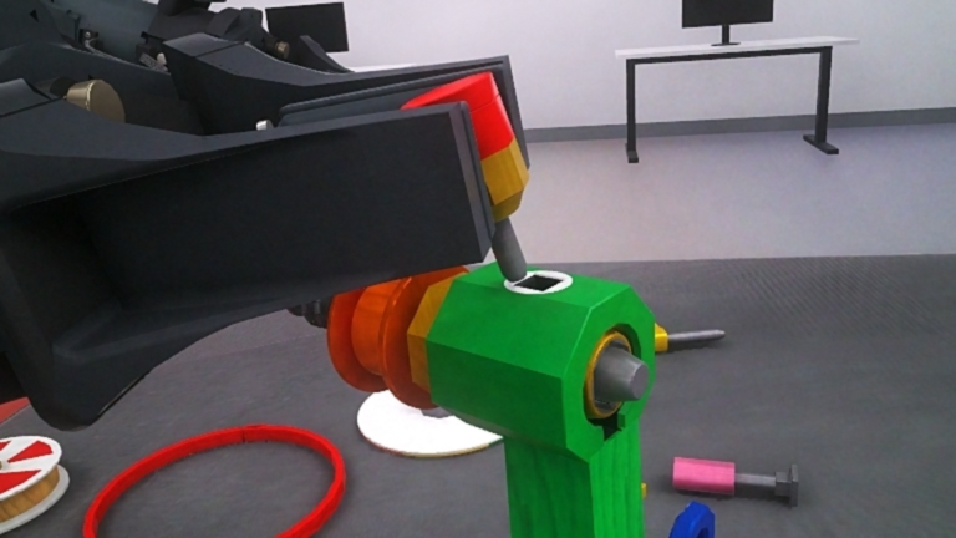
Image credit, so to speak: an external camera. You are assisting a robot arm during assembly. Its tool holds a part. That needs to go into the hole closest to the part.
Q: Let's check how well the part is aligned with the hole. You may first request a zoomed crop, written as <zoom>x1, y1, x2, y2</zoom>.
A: <zoom>430, 170, 580, 320</zoom>
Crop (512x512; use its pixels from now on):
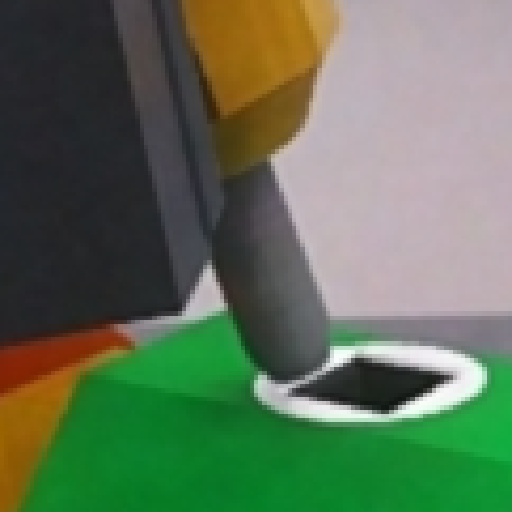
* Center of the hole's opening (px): x=370, y=381
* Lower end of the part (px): x=301, y=370
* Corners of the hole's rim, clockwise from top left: x=286, y=389, x=357, y=355, x=453, y=374, x=383, y=409
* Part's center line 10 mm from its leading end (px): x=237, y=207
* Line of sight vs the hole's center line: 71°
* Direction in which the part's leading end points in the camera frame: [0.36, 0.88, 0.32]
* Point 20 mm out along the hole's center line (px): x=352, y=25
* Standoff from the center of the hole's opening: 1.6 mm
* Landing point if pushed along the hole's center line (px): x=302, y=398
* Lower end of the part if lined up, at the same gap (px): x=368, y=354
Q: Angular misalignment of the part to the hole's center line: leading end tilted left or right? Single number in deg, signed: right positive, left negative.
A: 17
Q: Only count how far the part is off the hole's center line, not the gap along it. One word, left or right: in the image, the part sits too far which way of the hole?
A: left
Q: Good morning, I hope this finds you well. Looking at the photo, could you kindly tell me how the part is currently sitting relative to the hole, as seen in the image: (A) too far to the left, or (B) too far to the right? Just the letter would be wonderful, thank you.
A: A
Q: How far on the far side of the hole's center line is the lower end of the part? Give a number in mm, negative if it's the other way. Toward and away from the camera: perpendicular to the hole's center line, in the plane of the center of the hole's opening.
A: -2.2
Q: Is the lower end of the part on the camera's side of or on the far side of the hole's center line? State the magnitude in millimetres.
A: 2.2 mm to the camera's side
